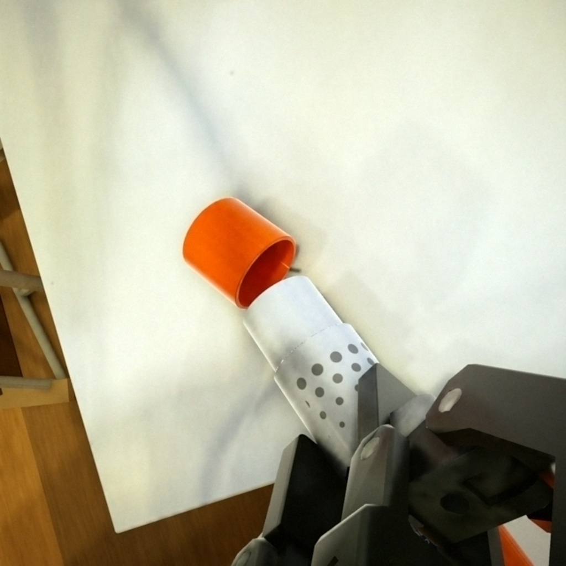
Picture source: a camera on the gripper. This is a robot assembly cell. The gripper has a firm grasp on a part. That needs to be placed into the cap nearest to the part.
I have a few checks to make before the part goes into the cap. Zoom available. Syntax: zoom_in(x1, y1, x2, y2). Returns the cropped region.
zoom_in(170, 140, 440, 410)
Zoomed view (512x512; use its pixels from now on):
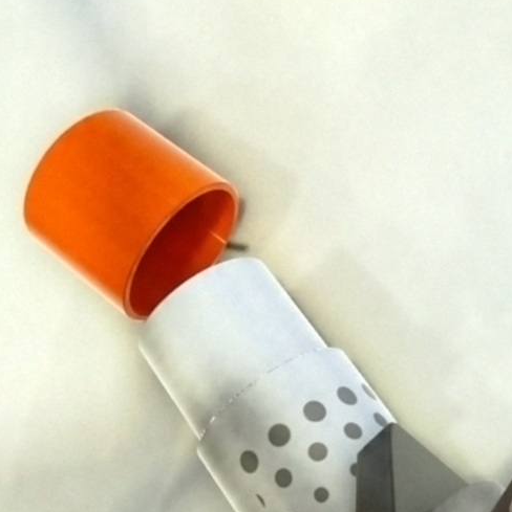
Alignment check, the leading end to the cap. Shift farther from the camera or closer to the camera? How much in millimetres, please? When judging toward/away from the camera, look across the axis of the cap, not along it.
Farther, 2.4 mm
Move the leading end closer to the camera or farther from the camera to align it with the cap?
Farther
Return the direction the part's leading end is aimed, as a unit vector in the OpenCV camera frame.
[-0.54, -0.73, 0.42]
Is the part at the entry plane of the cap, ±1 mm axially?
No
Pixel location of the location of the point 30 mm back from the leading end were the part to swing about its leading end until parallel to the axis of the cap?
(353, 425)
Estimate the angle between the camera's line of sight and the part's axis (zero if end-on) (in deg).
66°
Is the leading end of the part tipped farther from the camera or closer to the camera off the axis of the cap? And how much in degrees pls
Farther, 3°
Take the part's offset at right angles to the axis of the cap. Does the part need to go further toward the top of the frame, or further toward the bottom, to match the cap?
Further toward the top
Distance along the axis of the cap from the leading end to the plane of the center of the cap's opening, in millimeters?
9.5 mm
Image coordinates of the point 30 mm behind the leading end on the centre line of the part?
(313, 462)
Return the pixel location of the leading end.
(203, 308)
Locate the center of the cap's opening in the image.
(183, 253)
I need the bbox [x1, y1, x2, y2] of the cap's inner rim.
[129, 188, 234, 315]
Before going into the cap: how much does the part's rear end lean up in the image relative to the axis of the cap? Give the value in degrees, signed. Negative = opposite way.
-15
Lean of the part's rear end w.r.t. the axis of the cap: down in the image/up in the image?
Down
